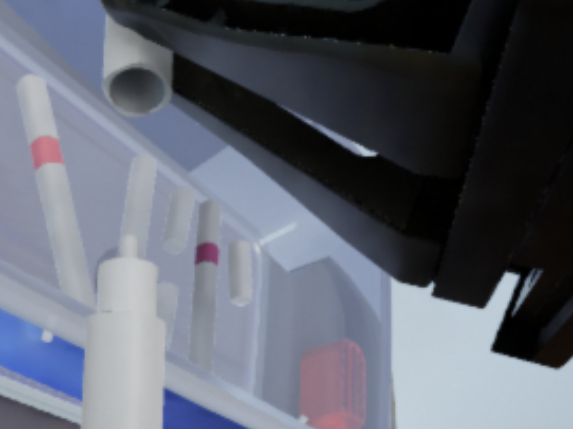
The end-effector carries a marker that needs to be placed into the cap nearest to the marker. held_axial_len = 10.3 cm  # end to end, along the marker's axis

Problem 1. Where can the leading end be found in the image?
[129, 234]
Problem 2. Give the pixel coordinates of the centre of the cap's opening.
[137, 91]
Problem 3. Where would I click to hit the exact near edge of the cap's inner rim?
[138, 67]
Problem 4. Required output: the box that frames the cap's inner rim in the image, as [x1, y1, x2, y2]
[109, 68, 165, 112]
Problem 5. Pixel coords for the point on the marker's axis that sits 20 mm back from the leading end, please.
[125, 346]
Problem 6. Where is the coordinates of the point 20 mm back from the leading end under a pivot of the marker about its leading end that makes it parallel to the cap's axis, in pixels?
[125, 341]
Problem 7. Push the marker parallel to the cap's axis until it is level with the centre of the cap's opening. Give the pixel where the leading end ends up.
[135, 75]
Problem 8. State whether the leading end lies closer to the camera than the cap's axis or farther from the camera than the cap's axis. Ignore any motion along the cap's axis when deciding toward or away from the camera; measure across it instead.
closer
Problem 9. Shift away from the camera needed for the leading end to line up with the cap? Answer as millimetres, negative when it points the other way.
+3.7
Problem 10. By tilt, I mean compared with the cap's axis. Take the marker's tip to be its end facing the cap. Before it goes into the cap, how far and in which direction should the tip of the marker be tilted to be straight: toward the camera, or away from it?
7° away from the camera
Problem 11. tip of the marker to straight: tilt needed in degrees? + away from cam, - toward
+7°
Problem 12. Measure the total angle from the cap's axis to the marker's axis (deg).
7
